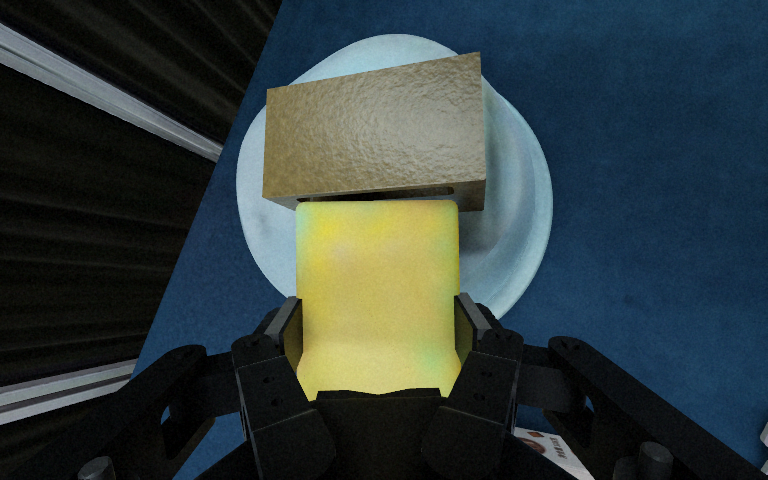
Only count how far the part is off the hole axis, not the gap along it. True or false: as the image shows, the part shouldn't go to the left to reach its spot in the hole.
False
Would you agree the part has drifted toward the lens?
Yes
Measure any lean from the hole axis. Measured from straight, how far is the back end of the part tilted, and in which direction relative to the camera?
8°, away from the camera
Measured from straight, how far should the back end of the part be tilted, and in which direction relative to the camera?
8°, toward the camera
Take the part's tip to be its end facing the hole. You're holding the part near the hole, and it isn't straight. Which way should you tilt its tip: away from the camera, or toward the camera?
away
